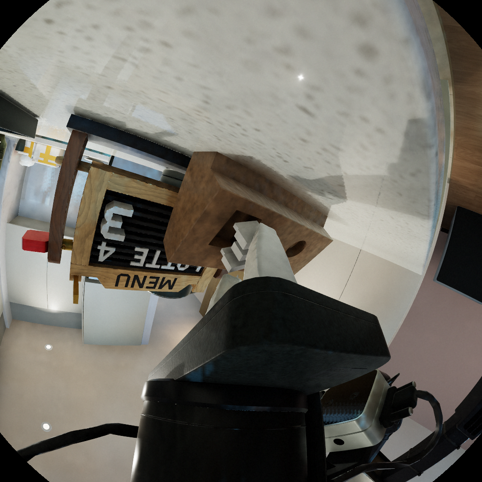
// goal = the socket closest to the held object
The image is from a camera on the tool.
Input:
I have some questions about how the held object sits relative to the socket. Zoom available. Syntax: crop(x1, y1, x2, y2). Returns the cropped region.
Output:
crop(170, 160, 280, 270)
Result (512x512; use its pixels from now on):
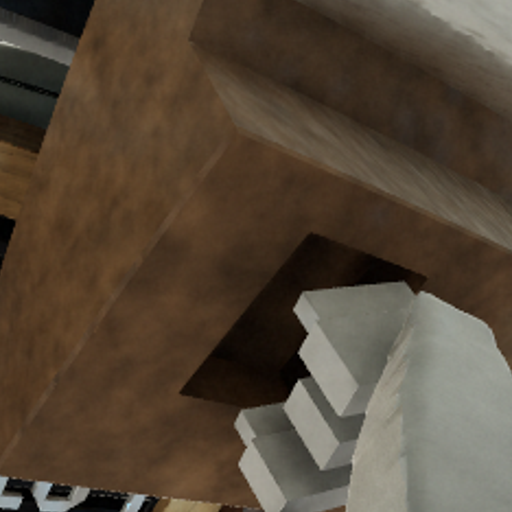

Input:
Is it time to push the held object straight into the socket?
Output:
No. Swing the held object's back end 5° to the left and 7° nearer to the camera, pivoting on its leading end. Turn it 17° clockwise, as seen from its back end. Then guide it straight in.

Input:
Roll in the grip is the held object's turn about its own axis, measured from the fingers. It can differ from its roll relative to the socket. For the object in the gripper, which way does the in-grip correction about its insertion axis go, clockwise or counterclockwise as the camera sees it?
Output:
clockwise

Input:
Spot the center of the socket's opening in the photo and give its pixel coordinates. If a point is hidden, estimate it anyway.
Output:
[304, 335]

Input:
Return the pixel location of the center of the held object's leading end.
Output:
[316, 353]

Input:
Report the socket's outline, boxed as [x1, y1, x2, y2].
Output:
[177, 231, 429, 418]

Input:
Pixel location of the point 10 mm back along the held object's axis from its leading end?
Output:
[351, 407]

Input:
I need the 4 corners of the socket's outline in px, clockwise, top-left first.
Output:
[310, 231], [429, 277], [299, 418], [177, 394]

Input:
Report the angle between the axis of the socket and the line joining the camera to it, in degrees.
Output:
52°

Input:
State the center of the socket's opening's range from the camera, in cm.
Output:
14.2 cm

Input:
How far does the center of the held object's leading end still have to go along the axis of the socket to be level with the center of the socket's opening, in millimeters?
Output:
3.6 mm

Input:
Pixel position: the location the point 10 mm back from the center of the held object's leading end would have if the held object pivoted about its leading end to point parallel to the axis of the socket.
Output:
[343, 406]

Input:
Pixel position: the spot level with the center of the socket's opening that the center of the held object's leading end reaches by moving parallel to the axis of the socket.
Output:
[307, 335]

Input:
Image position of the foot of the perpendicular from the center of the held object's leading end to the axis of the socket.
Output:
[313, 353]
